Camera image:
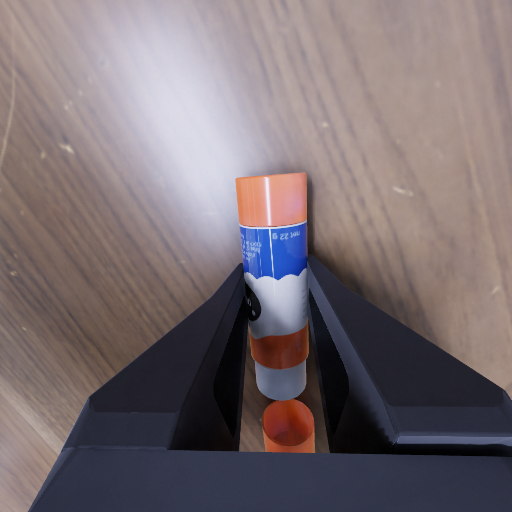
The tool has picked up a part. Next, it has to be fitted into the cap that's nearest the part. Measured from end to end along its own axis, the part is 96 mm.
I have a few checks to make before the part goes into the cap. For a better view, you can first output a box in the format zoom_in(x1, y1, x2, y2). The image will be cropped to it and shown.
zoom_in(150, 210, 450, 510)
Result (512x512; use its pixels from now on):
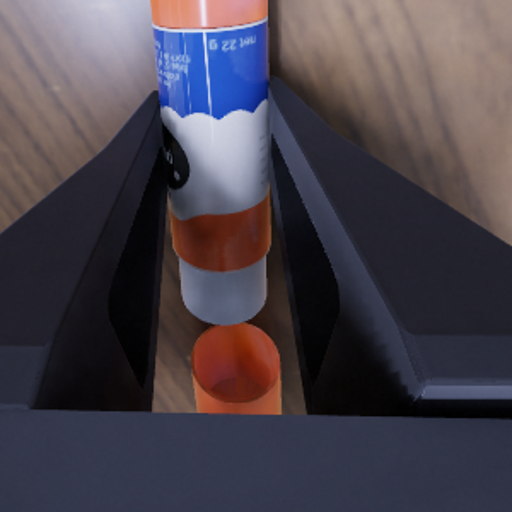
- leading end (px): [223, 290]
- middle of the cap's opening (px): [234, 358]
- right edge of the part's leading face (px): [266, 288]
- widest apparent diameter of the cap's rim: 84 px
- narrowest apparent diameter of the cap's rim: 76 px
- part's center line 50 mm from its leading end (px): [215, 131]
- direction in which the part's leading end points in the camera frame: [0.07, 0.95, 0.30]
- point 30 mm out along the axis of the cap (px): [228, 279]
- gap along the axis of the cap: 2.67 cm
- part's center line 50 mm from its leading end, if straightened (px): [210, 132]
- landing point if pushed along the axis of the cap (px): [229, 359]
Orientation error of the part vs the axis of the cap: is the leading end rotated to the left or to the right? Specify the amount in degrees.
left, 1°
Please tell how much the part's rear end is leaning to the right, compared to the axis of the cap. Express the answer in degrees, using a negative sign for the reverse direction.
1
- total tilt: 1°
